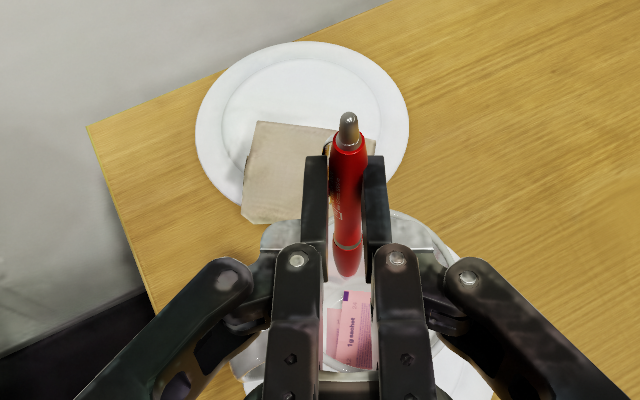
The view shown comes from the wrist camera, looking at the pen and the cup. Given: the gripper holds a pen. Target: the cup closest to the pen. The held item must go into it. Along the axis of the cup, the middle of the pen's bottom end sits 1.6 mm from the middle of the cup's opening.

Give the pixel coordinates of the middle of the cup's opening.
(372, 285)
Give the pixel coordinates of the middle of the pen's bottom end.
(347, 276)
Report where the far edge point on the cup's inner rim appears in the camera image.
(379, 211)
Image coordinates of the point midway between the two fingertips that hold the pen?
(344, 174)
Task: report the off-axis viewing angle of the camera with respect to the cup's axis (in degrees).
18°
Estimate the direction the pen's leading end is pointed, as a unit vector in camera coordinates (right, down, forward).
[0.04, 0.46, 0.89]
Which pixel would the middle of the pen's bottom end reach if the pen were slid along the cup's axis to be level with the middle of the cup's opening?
(347, 277)
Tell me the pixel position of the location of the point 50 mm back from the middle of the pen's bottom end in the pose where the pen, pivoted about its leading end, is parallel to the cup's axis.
(348, 239)
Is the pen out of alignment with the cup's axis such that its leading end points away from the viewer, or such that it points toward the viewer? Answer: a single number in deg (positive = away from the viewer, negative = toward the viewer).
-1
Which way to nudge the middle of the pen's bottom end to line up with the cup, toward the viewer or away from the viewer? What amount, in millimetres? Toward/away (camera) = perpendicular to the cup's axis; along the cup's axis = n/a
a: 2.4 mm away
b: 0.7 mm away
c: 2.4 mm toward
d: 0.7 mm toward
c
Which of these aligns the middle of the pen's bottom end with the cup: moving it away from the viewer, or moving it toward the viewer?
toward
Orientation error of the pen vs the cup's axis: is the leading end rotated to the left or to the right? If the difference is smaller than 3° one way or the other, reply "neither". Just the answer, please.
neither
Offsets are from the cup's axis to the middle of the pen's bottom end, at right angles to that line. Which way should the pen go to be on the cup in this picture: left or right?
right
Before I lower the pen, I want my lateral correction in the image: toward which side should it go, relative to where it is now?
The right.
